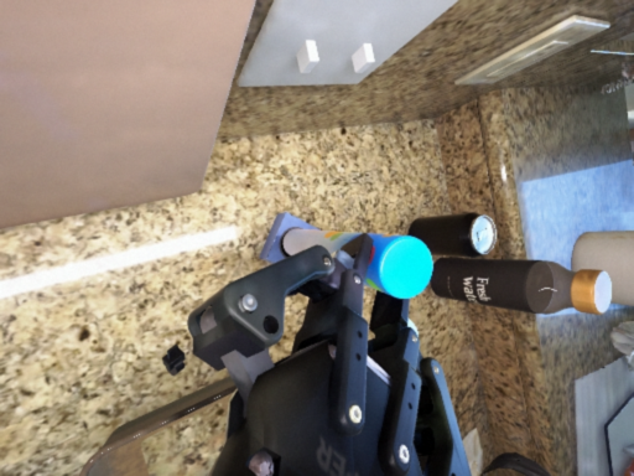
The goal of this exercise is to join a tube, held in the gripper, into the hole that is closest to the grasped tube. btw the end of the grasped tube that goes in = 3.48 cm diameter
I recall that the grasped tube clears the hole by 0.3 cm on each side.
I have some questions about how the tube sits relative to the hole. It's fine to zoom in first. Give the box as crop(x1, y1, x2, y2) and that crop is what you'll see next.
crop(230, 150, 360, 280)
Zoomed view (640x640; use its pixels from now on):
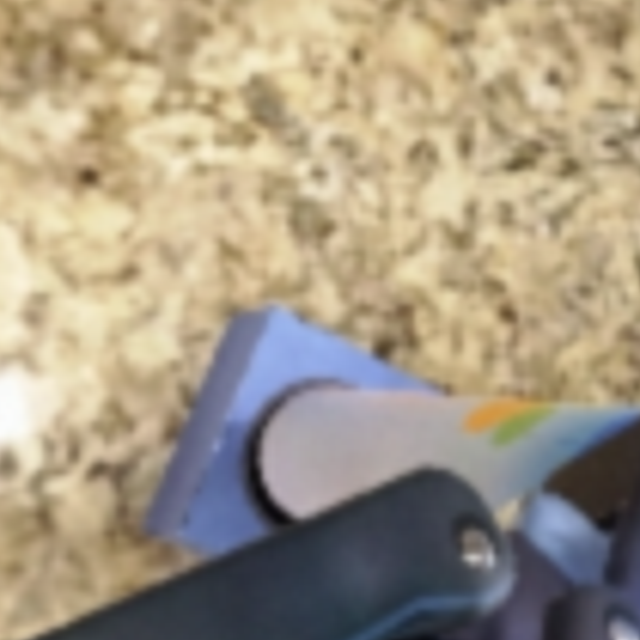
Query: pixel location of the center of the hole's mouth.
(324, 464)
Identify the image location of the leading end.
(326, 455)
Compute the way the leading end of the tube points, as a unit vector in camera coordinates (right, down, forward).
[-0.32, -0.04, 0.95]
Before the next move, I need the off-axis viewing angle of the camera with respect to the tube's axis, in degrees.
15°
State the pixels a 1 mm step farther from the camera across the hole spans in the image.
3.6
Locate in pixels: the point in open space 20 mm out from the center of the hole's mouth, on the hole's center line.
(356, 464)
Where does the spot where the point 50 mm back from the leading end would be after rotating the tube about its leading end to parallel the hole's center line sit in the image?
(417, 454)
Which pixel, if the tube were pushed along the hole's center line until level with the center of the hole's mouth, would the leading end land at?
(307, 455)
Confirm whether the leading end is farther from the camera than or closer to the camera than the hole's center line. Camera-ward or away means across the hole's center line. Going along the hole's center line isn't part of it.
Closer
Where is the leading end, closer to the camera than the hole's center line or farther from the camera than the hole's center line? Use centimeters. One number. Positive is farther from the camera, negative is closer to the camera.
-0.5
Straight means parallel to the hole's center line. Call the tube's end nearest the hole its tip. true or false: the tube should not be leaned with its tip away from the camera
true
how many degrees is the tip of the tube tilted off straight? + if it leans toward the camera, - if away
-9°
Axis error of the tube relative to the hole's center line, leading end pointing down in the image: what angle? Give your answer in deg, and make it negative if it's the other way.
-3
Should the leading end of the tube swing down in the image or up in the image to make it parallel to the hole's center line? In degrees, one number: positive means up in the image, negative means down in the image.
-3
